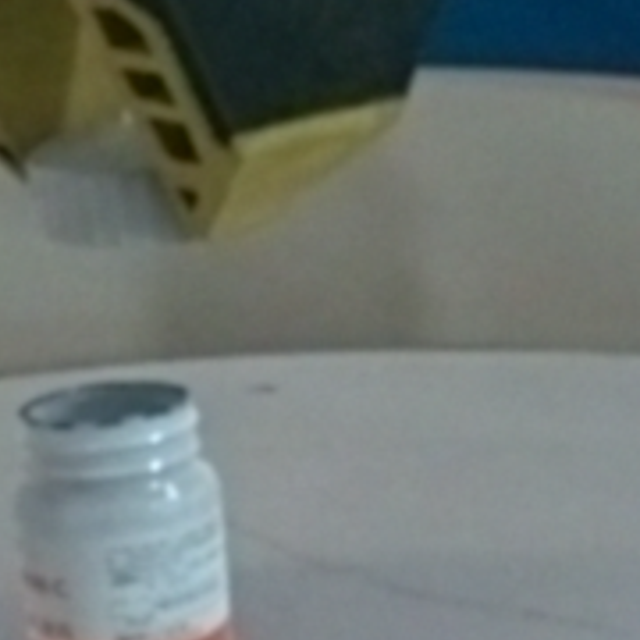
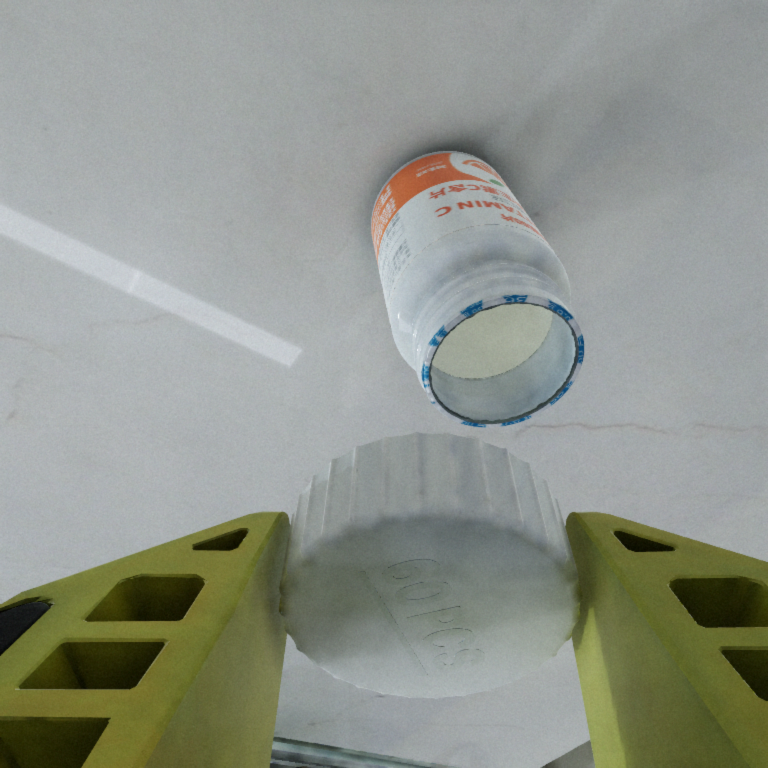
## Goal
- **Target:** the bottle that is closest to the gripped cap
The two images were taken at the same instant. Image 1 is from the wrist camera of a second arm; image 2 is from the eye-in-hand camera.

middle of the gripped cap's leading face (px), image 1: (150, 216)
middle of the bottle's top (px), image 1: (104, 401)
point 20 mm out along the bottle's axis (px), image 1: (95, 312)
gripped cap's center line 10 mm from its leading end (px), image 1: (146, 168)
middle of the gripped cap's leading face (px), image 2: (425, 535)
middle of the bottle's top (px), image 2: (504, 367)
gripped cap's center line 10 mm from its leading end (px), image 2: (427, 588)
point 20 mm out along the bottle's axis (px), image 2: (531, 431)
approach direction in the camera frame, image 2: [-0.11, -0.62, 0.77]
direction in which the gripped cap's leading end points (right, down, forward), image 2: [0.02, -0.56, 0.83]
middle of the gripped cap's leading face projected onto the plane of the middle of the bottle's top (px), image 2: (392, 370)
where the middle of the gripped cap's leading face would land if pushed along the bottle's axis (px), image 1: (168, 420)

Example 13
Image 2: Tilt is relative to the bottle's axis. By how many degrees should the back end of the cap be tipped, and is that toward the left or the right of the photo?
5.7°, toward the right.

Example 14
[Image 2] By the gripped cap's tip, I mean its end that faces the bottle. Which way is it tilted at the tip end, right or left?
right

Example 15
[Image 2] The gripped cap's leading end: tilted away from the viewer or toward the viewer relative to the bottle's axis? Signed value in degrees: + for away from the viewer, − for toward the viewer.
+6.7

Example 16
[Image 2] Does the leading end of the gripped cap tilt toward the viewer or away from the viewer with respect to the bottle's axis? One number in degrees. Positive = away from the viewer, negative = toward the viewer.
+6.7

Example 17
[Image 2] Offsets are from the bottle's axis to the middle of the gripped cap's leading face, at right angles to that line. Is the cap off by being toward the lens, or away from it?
Toward the lens, 9 mm.

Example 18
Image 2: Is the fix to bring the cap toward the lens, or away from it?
Away from the lens, 9 mm.

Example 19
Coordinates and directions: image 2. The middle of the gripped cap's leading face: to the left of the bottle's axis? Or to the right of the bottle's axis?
left

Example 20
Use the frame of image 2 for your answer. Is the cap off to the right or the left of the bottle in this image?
The left
